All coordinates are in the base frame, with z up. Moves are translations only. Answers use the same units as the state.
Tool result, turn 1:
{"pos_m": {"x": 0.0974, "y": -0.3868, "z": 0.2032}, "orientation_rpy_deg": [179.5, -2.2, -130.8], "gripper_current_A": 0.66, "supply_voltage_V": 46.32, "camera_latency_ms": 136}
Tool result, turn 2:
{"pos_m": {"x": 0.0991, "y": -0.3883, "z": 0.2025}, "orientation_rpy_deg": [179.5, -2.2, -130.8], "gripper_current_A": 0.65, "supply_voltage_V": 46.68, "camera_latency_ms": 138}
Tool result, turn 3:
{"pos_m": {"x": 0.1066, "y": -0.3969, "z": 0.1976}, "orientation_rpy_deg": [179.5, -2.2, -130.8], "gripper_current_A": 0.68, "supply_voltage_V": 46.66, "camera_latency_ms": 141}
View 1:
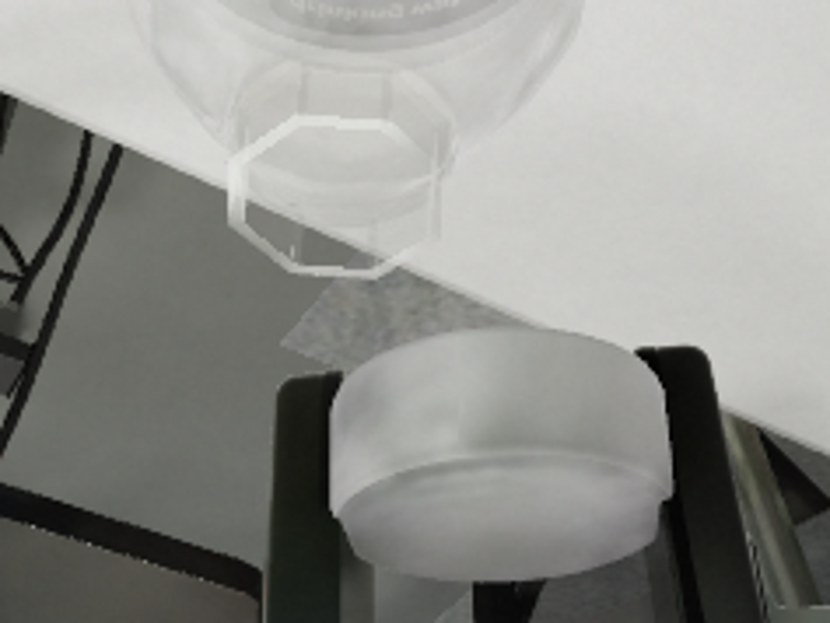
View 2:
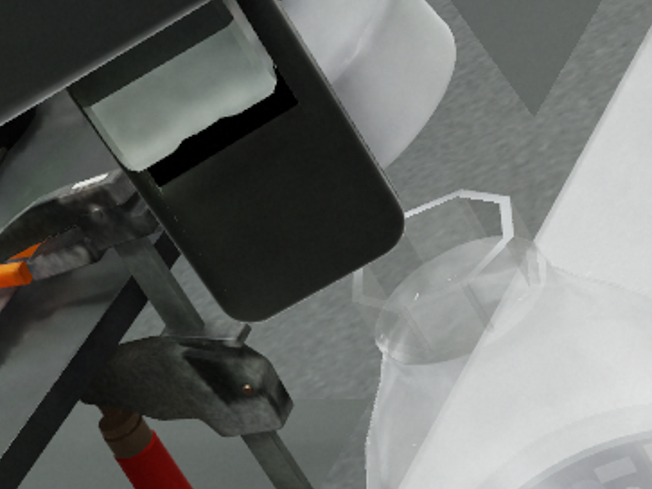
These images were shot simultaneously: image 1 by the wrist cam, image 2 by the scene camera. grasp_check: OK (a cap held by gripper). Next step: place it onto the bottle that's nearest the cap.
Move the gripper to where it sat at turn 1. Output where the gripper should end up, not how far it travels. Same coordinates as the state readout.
{"x": 0.0974, "y": -0.3868, "z": 0.2032}

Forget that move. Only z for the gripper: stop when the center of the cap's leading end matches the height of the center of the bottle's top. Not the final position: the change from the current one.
{"x": 0.0000, "y": 0.0000, "z": -0.0290}
